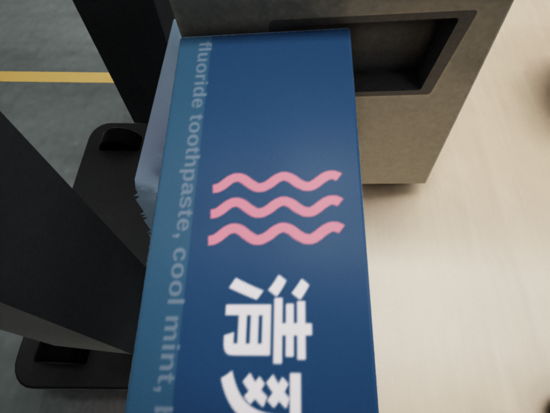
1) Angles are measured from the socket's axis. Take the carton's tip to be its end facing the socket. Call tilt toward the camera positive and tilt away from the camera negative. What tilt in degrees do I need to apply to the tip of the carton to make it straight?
-5°

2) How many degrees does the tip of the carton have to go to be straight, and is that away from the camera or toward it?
5°, away from the camera

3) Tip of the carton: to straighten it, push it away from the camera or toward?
Away

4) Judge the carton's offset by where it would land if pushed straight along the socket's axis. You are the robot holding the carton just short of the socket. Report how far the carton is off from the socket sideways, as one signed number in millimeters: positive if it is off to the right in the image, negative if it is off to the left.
-32 mm

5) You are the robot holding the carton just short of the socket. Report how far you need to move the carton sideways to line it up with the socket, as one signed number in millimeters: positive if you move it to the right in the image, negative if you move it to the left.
+32 mm
